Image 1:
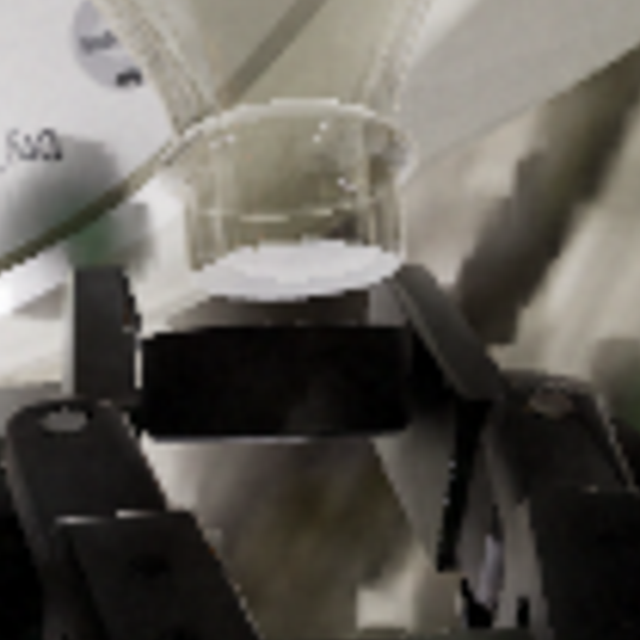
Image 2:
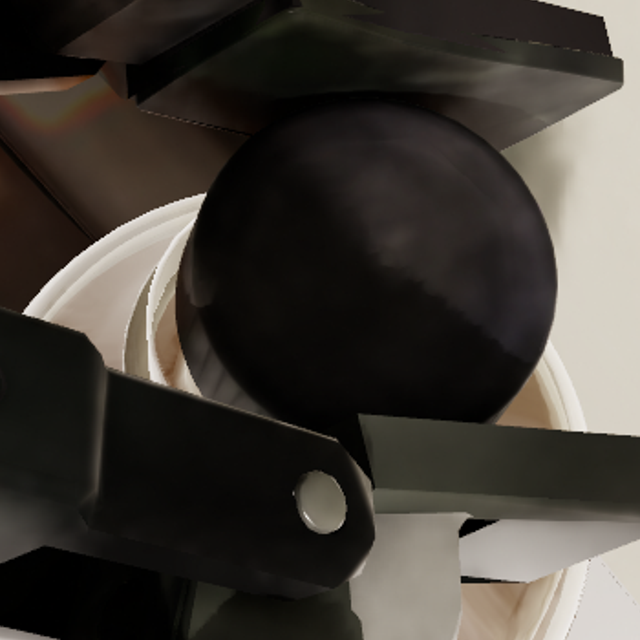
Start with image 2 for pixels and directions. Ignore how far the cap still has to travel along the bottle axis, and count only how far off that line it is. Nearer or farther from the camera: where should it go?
farther
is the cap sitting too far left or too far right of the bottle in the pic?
too far right
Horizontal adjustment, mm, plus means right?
-5.5 mm
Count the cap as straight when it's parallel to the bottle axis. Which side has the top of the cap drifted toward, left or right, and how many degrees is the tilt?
Right, 7°
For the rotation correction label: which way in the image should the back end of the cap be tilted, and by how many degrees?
Left, 7°
